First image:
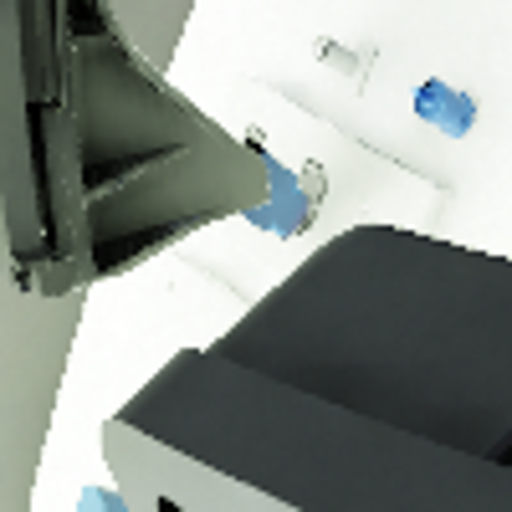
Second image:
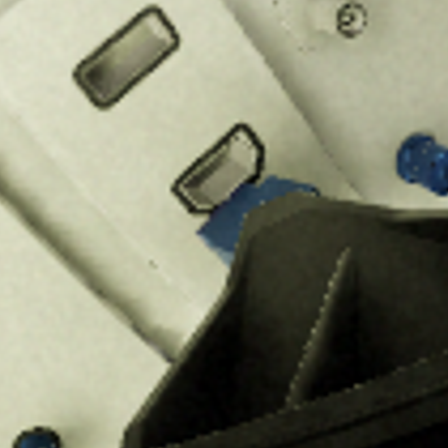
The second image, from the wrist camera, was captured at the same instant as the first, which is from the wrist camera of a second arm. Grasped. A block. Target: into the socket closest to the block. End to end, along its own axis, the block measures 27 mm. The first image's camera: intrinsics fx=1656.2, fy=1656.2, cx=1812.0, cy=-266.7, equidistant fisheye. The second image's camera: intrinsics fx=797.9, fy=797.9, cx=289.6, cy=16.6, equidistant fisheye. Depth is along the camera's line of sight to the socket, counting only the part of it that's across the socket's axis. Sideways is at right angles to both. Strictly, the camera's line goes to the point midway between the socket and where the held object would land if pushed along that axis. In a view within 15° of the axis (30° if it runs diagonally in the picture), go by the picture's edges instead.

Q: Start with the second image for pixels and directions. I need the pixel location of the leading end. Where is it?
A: [228, 218]
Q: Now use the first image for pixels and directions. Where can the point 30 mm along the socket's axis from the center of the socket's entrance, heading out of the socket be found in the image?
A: [240, 166]
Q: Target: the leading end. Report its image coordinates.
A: [294, 217]
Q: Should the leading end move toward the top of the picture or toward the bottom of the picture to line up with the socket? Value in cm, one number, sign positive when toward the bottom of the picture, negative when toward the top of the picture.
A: -0.68
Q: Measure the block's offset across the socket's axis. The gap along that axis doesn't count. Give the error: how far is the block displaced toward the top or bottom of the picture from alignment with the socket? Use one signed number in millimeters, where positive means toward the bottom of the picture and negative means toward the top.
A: +6.8 mm
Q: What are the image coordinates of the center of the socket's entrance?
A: [306, 198]
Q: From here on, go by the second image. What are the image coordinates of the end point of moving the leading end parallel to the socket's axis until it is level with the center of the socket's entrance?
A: [215, 208]
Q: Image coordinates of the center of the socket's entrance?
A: [223, 174]
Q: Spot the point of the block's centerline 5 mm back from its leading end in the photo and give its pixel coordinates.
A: [240, 222]
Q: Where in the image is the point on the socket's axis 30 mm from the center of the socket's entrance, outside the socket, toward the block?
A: [286, 222]
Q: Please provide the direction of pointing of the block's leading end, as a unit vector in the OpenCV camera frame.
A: [-0.60, 0.02, 0.80]
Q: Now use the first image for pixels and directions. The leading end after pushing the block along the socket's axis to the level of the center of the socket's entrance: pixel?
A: [308, 224]
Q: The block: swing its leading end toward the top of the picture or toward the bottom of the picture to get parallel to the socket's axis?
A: up
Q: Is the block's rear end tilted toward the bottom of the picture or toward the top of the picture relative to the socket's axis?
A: up
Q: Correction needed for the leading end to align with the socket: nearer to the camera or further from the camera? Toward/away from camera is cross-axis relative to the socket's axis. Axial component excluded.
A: further
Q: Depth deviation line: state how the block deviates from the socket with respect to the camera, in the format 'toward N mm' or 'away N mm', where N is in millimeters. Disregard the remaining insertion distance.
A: toward 4.9 mm
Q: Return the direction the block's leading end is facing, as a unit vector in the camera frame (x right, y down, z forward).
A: [-0.01, 0.68, 0.73]
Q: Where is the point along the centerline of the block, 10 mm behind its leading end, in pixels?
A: [274, 200]
